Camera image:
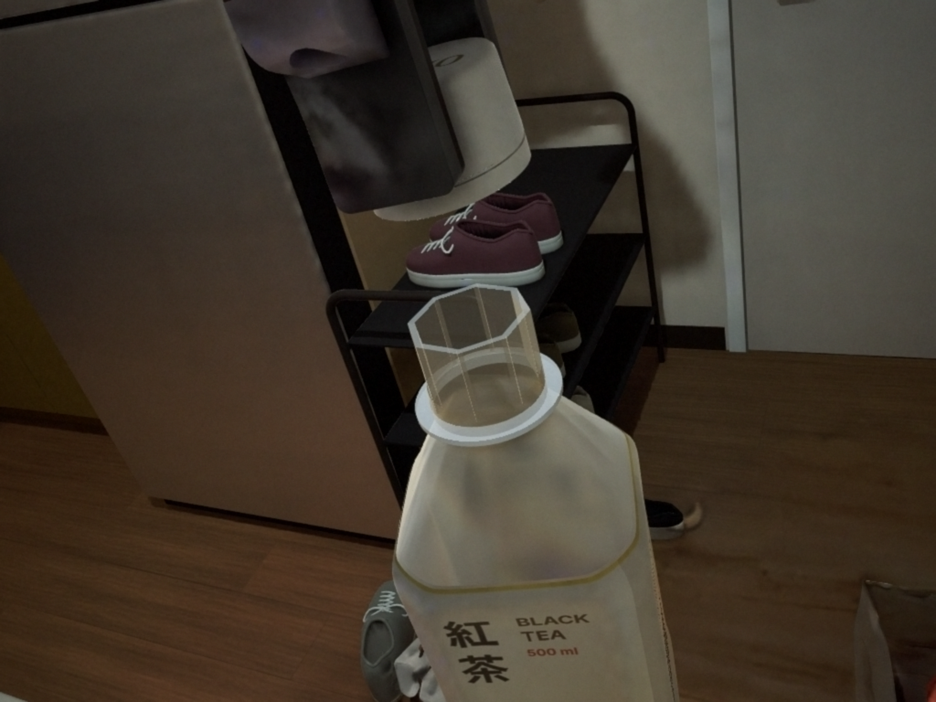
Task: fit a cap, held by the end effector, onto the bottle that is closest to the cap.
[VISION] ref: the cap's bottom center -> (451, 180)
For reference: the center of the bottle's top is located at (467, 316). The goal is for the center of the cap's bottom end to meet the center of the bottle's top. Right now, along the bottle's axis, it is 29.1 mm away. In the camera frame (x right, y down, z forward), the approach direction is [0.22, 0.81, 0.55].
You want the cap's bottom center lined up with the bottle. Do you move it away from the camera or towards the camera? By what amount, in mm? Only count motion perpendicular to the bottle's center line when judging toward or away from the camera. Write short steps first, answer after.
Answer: Bottom at (451, 180), bottle at (467, 316)
Gap along the axis ≈ 29.1 mm
Pushed straight on, it lands at (484, 310)
Its miss has a component of 1.0 px away from the camera
Scale that way ≈ 2.52 px/mm
Offset = 1.0 / 2.52 = 0.4 mm
So: Towards, 0.4 mm

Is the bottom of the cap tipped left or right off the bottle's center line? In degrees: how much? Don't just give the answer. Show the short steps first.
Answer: Bottom at (451, 180)
10 mm back along its center line: (433, 129)
If it were straight, that would be at (438, 128)
The difference has a component of 5.1 px left
At about 5.59 px/mm, that's 5.1 / 5.59 = 0.9 mm
Its tail end leans asin(0.9 / 10) = 5° that way, so its bottom points right
So: Right, 5°

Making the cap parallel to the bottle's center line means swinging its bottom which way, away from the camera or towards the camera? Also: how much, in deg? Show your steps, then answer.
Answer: If it were straight, the cap would be seen about 68° from end-on
It's seen about 70° from end-on
Its tail end leans 70 - 68 = 2° away from the camera, so its bottom points towards the camera
So: Away, 2°

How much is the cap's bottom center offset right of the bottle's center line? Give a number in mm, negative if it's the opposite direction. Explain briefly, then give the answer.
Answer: Bottom at (451, 180), bottle at (467, 316)
Gap along the axis ≈ 29.1 mm
Pushed straight on, it lands at (484, 310)
Its miss has a component of 17.9 px right
Scale that way ≈ 4.91 px/mm
Offset = 17.9 / 4.91 = 3.6 mm
So: 3.6

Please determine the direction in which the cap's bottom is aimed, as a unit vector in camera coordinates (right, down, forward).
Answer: [0.32, 0.80, 0.51]

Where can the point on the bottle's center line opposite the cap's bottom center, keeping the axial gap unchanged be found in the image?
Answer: (432, 186)

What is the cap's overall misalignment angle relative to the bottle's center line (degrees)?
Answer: 6°
